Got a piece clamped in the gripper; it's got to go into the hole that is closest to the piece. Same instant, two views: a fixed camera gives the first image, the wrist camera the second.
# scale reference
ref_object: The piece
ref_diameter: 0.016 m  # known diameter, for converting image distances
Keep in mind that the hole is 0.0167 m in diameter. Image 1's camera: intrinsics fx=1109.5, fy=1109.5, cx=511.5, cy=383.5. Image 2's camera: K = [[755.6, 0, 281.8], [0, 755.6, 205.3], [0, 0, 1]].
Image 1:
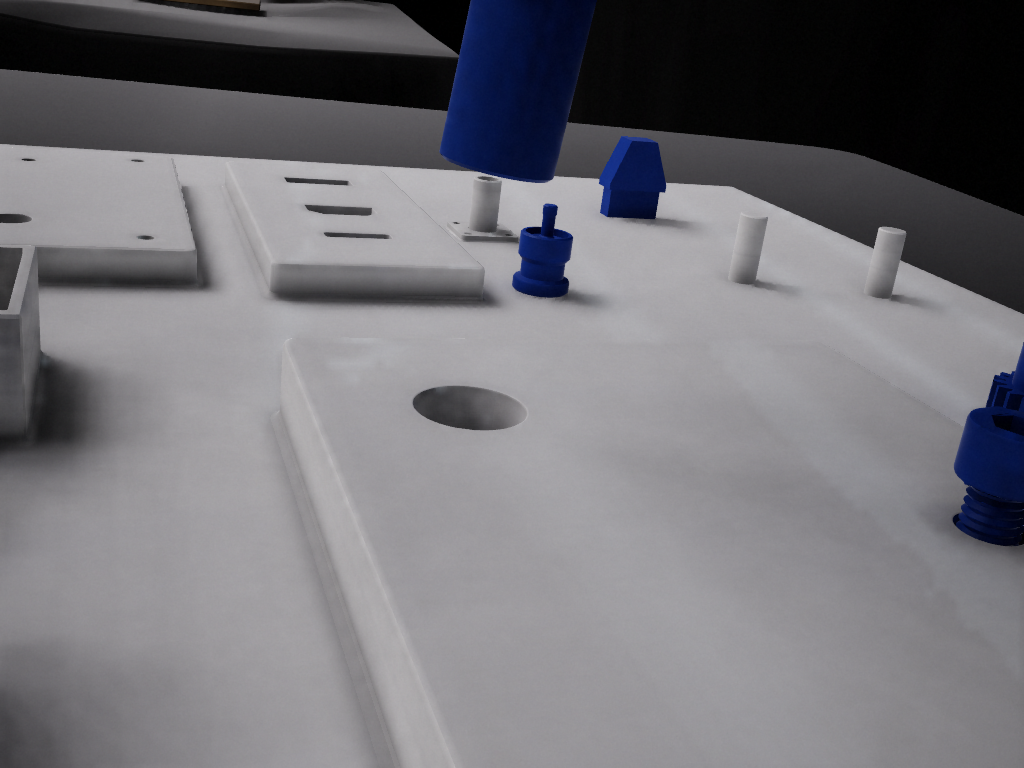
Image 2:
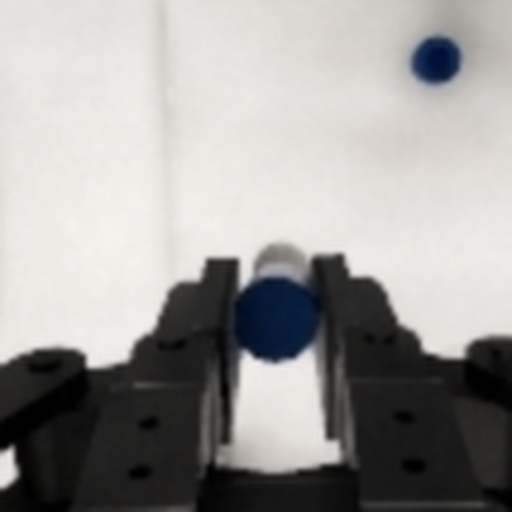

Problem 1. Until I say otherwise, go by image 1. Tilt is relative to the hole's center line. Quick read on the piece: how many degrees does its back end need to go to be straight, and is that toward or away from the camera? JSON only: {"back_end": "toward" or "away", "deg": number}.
{"back_end": "toward", "deg": 2}
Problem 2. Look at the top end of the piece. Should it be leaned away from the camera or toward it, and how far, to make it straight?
Toward the camera, 2 degrees
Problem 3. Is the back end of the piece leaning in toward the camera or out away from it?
away
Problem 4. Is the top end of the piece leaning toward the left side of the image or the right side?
Right side
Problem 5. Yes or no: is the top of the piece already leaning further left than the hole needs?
no
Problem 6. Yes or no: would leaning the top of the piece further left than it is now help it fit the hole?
yes
